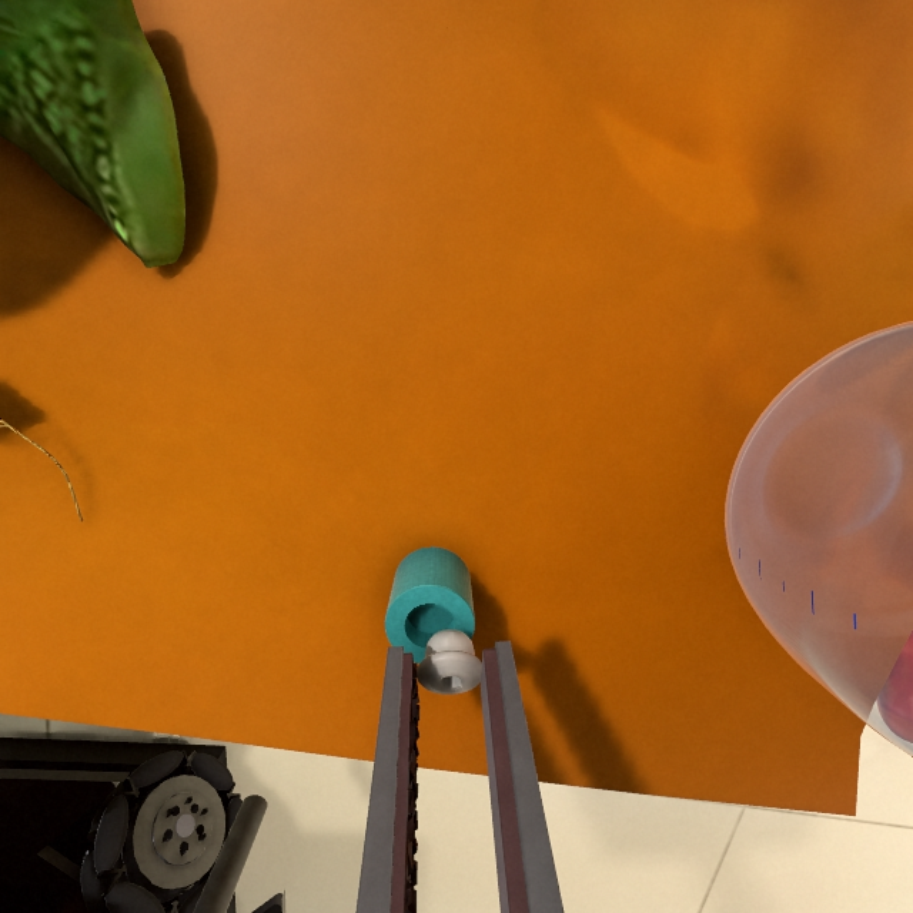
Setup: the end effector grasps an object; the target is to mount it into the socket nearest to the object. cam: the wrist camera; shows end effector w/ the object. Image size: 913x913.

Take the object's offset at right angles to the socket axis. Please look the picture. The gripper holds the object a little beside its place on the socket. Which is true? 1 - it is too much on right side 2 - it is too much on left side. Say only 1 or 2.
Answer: 1
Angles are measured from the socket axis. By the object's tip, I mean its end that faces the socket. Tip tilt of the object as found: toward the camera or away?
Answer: As found, the tip is tilted 21° toward the camera.
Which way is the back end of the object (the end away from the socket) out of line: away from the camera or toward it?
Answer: Away from the camera
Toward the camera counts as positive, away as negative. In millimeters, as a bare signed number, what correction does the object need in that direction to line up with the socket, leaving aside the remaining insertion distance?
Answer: 3
